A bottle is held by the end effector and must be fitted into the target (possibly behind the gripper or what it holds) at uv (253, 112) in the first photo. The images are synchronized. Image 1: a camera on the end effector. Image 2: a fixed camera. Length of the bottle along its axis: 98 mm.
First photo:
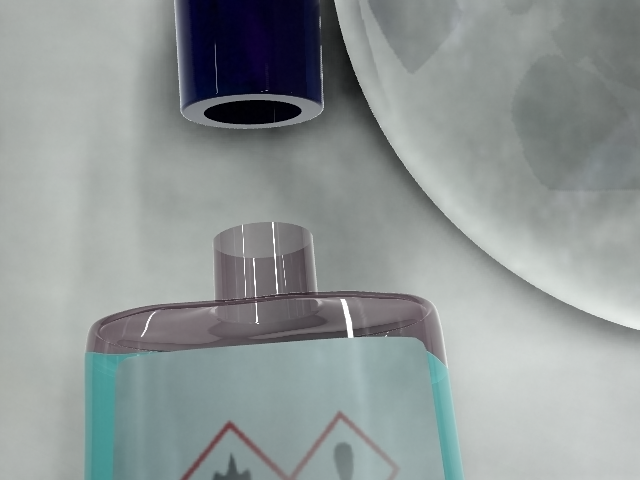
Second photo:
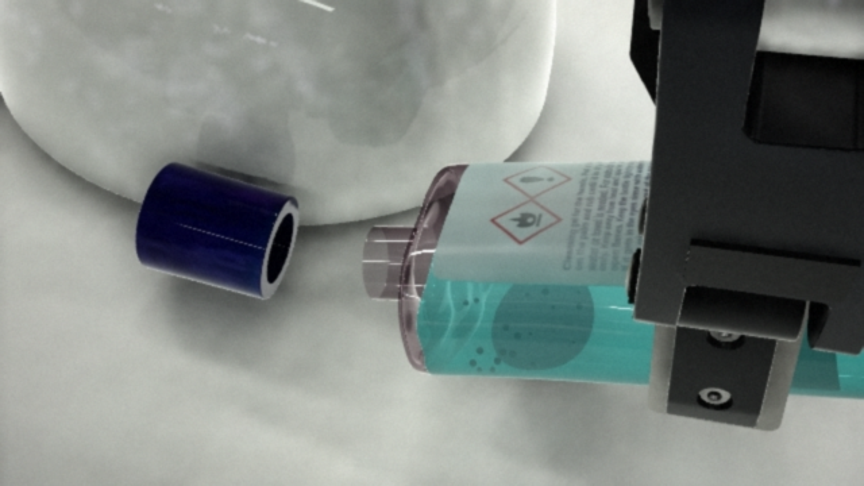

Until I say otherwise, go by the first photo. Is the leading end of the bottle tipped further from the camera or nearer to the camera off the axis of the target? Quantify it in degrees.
Further, 17 degrees
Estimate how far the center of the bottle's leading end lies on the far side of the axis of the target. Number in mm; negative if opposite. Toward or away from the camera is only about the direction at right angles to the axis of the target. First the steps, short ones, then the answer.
The first photo: leading end at (262, 241), target at (253, 112)
The second photo: leading end at (375, 262), target at (279, 248)
Let g be the gap along the axis, d the offset away from the first photo's camera, and s the offset to the right in the first photo
s ≈ 0.2 mm
In the first photo it looks 19.1 mm out along the axis: 0.97 g + 0.26 d = 19.1
In the second photo it looks -2.0 mm across the axis (down is positive): 0.7 d - 0.71 s = -2.0
Solving: g = 20.4 mm, d = -2.7 mm
=> -2.7
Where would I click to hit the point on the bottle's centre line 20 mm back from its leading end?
(271, 374)
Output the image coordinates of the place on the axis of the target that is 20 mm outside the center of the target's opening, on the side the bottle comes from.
(261, 239)
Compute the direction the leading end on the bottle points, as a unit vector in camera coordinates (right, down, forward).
[-0.09, -0.93, 0.35]
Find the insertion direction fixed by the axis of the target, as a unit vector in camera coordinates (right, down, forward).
[-0.07, -1.00, 0.06]
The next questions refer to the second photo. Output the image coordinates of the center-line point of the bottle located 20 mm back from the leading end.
(470, 265)
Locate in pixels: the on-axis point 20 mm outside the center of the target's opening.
(372, 272)
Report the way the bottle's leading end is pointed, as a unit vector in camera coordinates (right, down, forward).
[-0.95, -0.02, 0.30]
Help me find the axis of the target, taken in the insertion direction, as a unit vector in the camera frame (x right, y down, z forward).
[-0.96, -0.25, 0.10]
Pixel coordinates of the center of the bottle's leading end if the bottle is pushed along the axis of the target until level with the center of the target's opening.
(280, 238)
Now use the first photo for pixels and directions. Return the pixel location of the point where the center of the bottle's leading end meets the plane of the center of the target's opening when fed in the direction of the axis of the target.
(254, 107)
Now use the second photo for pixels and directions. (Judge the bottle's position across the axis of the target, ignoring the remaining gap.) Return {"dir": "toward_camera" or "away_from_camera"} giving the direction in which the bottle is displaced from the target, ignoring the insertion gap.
{"dir": "toward_camera"}
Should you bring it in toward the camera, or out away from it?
Out away from it
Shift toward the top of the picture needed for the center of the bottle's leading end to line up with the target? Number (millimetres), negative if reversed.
-2.0
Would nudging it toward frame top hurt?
Yes
